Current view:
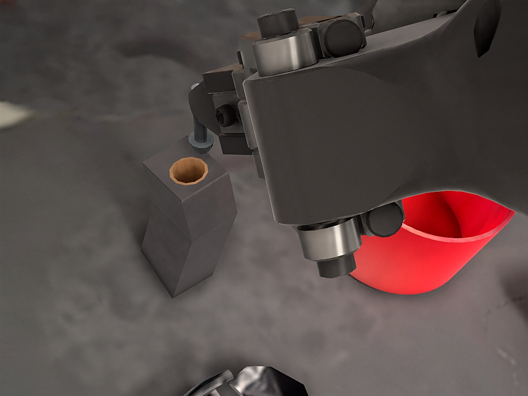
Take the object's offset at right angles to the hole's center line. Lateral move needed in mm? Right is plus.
-5 mm
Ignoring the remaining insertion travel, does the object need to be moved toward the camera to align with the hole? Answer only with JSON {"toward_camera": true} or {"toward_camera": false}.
{"toward_camera": true}
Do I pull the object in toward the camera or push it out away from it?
Pull it in toward the camera, 1 mm.
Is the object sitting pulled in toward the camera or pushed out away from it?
Pushed out away from the camera, 1 mm.
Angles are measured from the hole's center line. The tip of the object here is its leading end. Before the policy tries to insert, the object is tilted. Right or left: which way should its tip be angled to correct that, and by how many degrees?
Right, 7.2 degrees
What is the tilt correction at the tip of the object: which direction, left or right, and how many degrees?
Right, 7.2°
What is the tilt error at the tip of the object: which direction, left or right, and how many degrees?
Left, 7.2°
